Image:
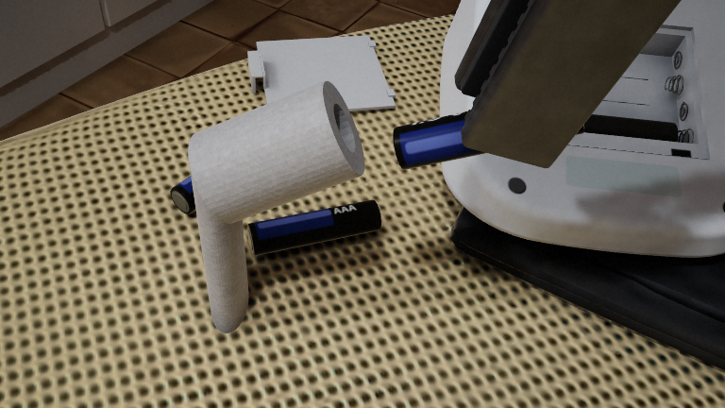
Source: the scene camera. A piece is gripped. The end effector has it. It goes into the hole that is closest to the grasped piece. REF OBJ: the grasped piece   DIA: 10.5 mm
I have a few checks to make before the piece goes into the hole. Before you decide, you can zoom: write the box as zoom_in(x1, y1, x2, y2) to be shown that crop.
zoom_in(290, 60, 490, 260)
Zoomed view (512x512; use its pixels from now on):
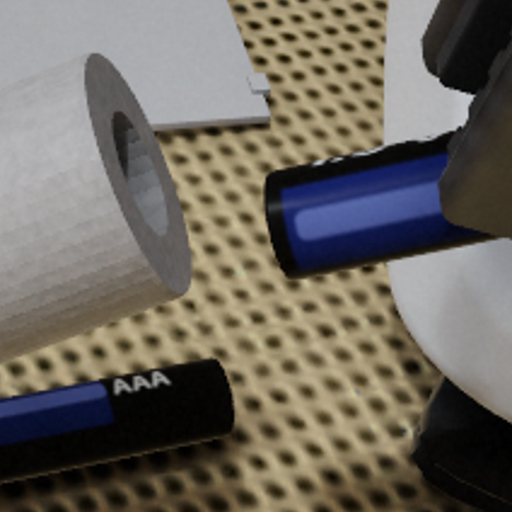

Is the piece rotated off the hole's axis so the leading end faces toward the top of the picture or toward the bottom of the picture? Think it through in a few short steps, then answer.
Leading end at (275, 228)
10 mm back along its center line: (378, 206)
If it were straight, that would be at (374, 191)
The difference has a component of 15.0 px toward the bottom of the picture
At about 10.77 px/mm, that's 15.0 / 10.77 = 1.4 mm
Its tail end leans asin(1.4 / 10) = 8° that way, so its leading end points toward the top of the picture
Final answer: Up

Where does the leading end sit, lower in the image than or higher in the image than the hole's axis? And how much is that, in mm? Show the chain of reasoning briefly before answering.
Leading end at (275, 228), hole at (140, 173)
Gap along the axis ≈ 10.4 mm
Pushed straight in, it lands at (175, 265)
Its miss has a component of 98.3 px toward the bottom of the picture
Scale that way ≈ 10.5 px/mm
Offset = 98.3 / 10.5 = 9.4 mm
Final answer: Lower, 9.4 mm

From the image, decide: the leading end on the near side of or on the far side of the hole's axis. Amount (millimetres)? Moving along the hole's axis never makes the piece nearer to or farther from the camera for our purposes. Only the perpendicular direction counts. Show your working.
Leading end at (275, 228), hole at (140, 173)
Gap along the axis ≈ 10.4 mm
Pushed straight in, it lands at (175, 265)
Its miss has a component of 0.7 px to the far side
Scale that way ≈ 2.45 px/mm
Offset = 0.7 / 2.45 = 0.3 mm
Final answer: Far side, 0.3 mm
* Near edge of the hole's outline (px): (124, 177)
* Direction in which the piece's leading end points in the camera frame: [-0.94, 0.18, 0.28]
